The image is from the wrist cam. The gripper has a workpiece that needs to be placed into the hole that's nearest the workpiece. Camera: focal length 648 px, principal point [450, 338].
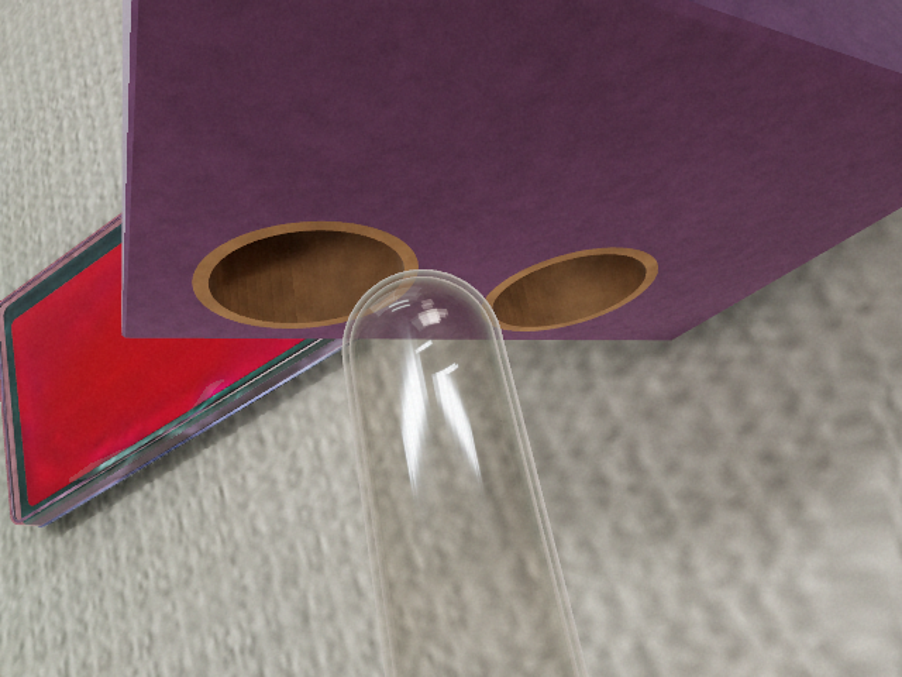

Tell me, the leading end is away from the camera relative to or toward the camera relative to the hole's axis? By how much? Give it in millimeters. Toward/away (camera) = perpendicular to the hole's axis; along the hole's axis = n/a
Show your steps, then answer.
Leading end at [410, 281], hole at [310, 282]
Gap along the axis ≈ 2.7 mm
Pushed straight in, it lands at [406, 263]
Its miss has a component of 5.6 px toward the camera
Scale that way ≈ 3.63 px/mm
Offset = 5.6 / 3.63 = 1.5 mm
Answer: 1.5 mm toward
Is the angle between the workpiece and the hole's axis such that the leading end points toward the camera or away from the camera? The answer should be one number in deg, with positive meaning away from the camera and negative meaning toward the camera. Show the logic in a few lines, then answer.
Leading end at [410, 281]
30 mm back along its center line: [454, 512]
If it were straight, that would be at [452, 515]
The difference has a component of 2.4 px toward the camera
At about 1.28 px/mm, that's 2.4 / 1.28 = 1.9 mm
Its tail end leans asin(1.9 / 30) = 4° that way, so its leading end points away from the camera
Answer: 4
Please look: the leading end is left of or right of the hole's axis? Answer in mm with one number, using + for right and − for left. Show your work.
Leading end at [410, 281], hole at [310, 282]
Gap along the axis ≈ 2.7 mm
Pushed straight in, it lands at [406, 263]
Its miss has a component of 98.3 px right
Scale that way ≈ 7.67 px/mm
Offset = 98.3 / 7.67 = 12.8 mm
Answer: 12.8
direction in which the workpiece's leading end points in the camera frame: [-0.19, -0.89, 0.42]
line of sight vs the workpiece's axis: 60°
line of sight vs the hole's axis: 62°
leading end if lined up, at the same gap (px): [312, 300]
